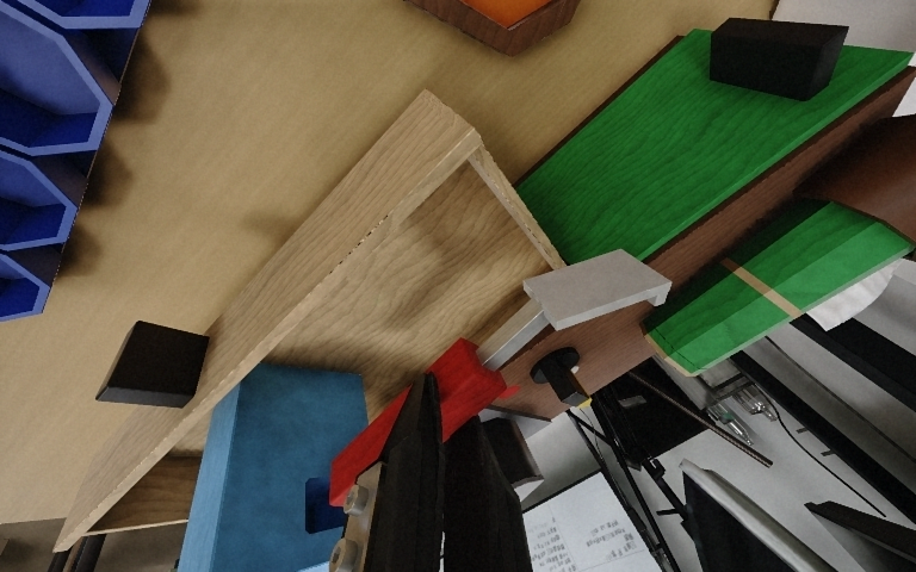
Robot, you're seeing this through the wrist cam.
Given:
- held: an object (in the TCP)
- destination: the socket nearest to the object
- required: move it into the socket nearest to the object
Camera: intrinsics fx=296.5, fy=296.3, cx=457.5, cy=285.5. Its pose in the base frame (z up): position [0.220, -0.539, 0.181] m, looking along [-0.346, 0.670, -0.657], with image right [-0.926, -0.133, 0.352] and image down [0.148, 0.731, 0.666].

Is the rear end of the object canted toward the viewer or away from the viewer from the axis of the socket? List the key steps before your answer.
Leading end at (348, 484)
50 mm back along its center line: (425, 414)
If it were straight, that would be at (419, 421)
The difference has a component of 9.8 px away from the viewer
At about 1.94 px/mm, that's 9.8 / 1.94 = 5.1 mm
Its rear end leans asin(5.1 / 50) = 6° that way, so its leading end points toward the viewer
Final answer: away
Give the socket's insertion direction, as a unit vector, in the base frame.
[0.57, 0.82, 0.00]
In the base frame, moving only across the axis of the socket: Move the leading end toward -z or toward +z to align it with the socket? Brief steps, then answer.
Move toward the bottom of the picture ≈ 0.0 mm, along [-0.40, 0.28, 0.87]
Move away from the viewer ≈ 4.1 mm, along [-0.72, 0.50, -0.49]
z: 0.0 × 0.87 + 4.1 × -0.49 = -2.0 mm
Final answer: -z
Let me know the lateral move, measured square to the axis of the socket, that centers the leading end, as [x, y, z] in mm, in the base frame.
[-2.9, 2.0, -2.0]
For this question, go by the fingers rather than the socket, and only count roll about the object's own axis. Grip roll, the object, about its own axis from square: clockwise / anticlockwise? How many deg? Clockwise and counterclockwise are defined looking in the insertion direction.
12 degrees anticlockwise
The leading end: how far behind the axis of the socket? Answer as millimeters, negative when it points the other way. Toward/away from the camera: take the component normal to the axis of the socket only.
-4.1
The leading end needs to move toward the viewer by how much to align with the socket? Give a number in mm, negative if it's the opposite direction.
-4.1
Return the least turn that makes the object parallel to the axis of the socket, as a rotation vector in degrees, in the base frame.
[-3, 2, 5]
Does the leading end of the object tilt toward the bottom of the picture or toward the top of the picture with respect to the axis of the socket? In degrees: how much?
0 degrees
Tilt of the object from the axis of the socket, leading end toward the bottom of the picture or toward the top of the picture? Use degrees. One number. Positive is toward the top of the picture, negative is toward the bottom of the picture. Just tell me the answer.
0
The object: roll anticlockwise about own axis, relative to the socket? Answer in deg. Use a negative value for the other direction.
-9
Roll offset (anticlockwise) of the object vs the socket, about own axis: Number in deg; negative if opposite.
-9
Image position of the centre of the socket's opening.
(329, 501)
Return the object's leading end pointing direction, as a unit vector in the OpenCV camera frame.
[-0.67, 0.69, 0.26]
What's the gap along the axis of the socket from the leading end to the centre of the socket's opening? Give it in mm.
23.8 mm
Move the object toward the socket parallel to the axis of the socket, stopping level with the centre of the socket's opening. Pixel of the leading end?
(321, 507)
